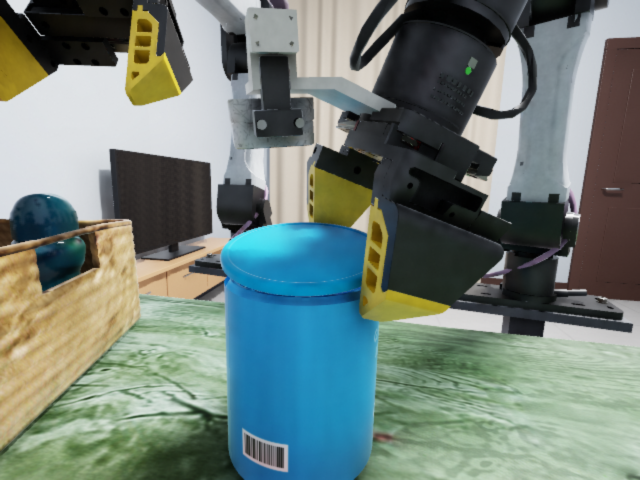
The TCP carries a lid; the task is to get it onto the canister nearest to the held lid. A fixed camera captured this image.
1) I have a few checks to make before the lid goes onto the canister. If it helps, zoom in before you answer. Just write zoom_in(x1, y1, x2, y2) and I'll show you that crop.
zoom_in(190, 130, 450, 390)
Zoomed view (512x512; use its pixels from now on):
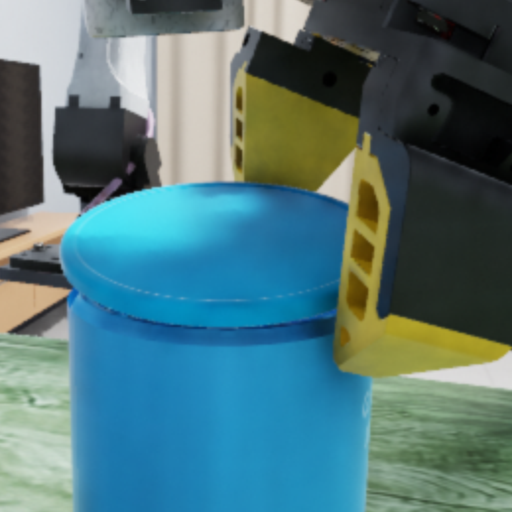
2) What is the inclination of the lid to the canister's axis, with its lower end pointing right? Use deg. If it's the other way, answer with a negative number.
1
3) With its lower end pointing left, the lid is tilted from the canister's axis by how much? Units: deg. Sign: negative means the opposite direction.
-1
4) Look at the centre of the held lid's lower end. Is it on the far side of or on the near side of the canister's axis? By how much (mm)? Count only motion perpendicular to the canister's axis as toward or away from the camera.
Can't tell exactly from this view: probably between 4.0 mm to the near side and 7.0 mm to the far side. A closer look or another angle would help.
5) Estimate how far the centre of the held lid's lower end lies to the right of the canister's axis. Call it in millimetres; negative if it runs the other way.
0.4
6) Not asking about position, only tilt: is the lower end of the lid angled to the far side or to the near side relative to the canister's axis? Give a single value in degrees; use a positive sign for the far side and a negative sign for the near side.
11
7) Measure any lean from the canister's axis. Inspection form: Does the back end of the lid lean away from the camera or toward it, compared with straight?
The back end leans 11° toward the camera.
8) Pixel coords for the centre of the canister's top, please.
(224, 281)
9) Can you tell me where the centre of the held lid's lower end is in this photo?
(226, 245)
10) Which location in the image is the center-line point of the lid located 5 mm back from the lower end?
(226, 230)
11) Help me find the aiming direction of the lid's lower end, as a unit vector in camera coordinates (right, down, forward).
[-0.02, 0.93, 0.36]
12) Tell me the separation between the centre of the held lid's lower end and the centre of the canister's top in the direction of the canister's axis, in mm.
11.6
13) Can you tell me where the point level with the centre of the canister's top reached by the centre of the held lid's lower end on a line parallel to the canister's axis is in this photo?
(225, 280)
